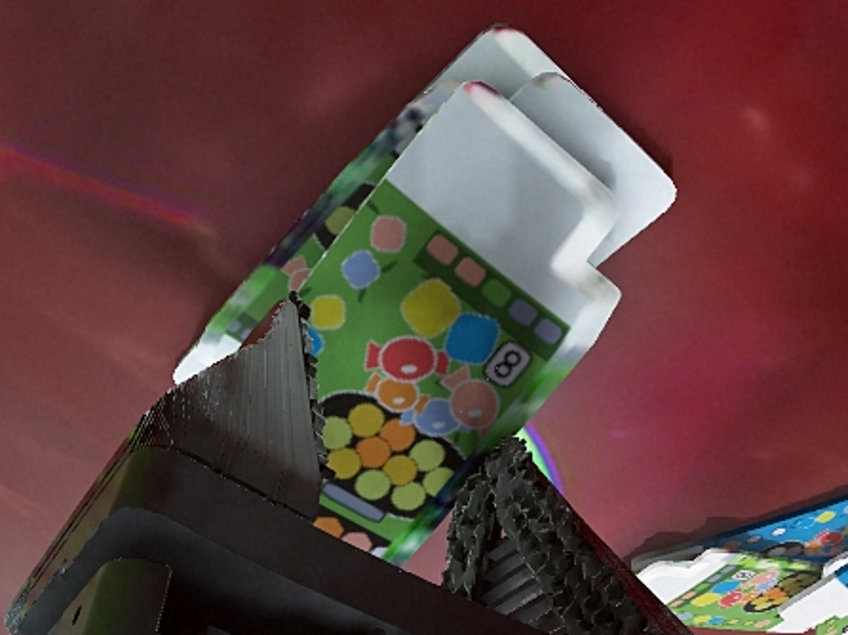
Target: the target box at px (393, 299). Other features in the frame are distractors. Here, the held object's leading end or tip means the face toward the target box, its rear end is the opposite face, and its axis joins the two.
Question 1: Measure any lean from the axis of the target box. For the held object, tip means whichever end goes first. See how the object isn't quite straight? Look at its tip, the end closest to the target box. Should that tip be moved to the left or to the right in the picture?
Right

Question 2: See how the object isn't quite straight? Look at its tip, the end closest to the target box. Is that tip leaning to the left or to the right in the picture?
Left

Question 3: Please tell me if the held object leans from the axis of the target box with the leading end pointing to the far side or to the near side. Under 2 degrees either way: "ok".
Far side

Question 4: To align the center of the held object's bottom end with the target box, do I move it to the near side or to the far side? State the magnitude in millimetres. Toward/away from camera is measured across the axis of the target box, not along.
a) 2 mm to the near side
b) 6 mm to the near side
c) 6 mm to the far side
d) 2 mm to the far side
b

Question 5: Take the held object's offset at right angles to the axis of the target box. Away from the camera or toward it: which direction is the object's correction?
Toward the camera.

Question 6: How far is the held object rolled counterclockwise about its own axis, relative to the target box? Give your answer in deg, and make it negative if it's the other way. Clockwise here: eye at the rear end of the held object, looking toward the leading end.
0

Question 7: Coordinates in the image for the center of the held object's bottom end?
(384, 401)

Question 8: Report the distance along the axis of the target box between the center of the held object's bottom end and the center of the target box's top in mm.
27 mm

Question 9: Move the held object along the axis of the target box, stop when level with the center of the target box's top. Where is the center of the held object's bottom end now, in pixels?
(388, 319)
